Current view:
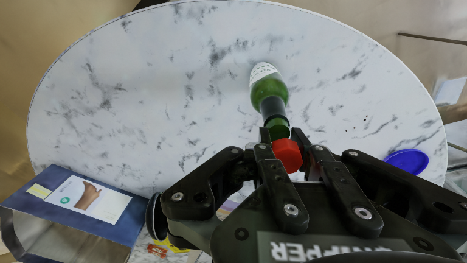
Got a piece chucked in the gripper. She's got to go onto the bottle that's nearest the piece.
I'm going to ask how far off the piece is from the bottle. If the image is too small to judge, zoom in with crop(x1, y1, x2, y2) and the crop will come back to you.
crop(220, 90, 320, 190)
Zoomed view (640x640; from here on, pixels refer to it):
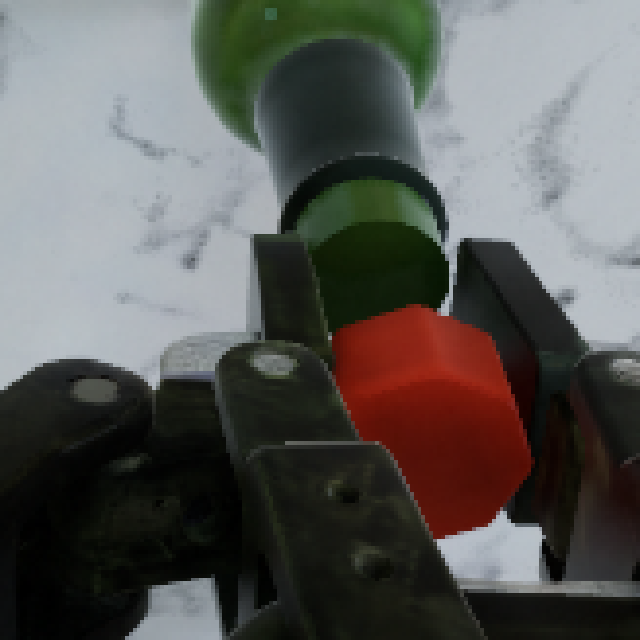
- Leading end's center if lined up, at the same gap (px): (398, 380)
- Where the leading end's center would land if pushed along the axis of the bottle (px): (379, 296)
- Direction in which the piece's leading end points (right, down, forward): [0.07, -0.45, 0.89]
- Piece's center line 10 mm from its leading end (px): (418, 441)
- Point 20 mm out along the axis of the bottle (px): (397, 375)
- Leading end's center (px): (403, 393)
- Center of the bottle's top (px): (374, 284)
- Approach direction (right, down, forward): [0.07, -0.54, 0.84]
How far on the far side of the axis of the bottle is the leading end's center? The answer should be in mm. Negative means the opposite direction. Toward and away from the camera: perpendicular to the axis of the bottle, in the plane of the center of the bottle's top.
2.1
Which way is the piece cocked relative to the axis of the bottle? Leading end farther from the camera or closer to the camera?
Farther
